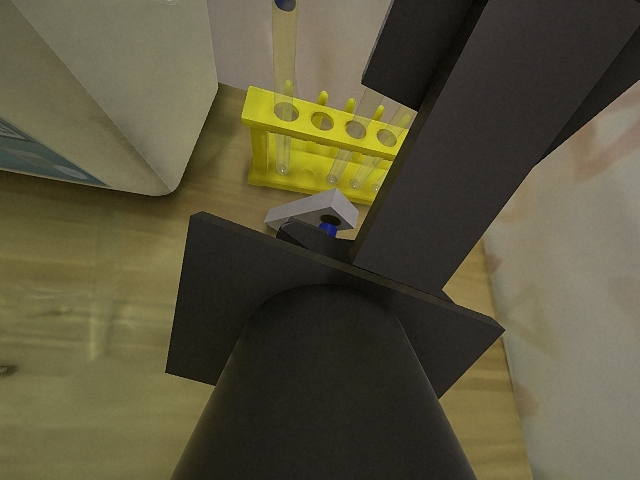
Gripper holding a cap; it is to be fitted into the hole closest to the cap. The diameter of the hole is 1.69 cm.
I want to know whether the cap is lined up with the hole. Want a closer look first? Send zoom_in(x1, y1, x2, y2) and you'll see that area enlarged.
zoom_in(250, 160, 350, 260)
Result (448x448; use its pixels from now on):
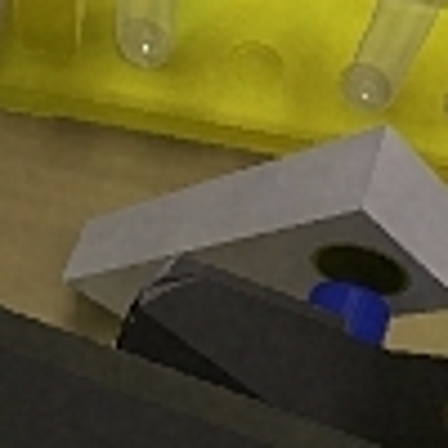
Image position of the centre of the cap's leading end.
(351,299)
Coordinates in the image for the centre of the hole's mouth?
(360,271)
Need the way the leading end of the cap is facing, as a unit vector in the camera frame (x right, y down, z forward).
[0.27, -0.92, 0.28]
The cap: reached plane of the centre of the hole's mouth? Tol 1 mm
no
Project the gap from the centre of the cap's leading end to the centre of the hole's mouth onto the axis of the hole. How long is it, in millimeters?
4.0 mm
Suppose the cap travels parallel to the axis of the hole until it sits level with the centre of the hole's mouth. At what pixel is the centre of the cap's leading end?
(356,281)
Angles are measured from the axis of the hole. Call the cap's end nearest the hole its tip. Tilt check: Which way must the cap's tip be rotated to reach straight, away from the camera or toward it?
The tip must be rotated 5° away from the camera.
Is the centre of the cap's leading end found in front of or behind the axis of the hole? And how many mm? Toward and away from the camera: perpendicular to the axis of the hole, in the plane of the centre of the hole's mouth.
4.3 mm behind
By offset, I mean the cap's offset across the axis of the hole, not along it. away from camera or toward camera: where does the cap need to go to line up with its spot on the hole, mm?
toward camera, 4.3 mm
